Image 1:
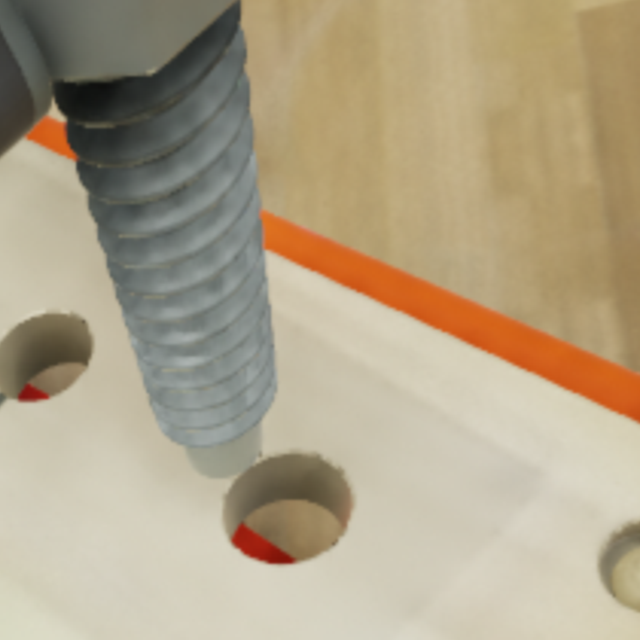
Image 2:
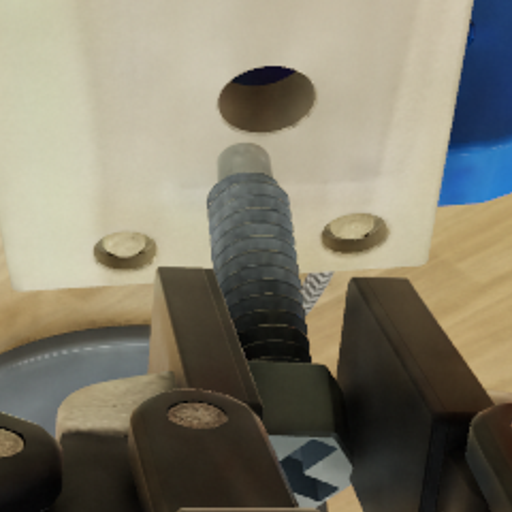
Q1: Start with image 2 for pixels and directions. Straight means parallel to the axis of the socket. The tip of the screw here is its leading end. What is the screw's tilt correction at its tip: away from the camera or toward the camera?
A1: The tip needs 3° toward the camera.

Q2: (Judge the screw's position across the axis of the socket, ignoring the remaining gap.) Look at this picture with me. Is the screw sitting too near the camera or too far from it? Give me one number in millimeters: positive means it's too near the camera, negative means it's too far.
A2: +3.9 mm

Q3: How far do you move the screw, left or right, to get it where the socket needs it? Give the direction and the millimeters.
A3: 4.3 mm right
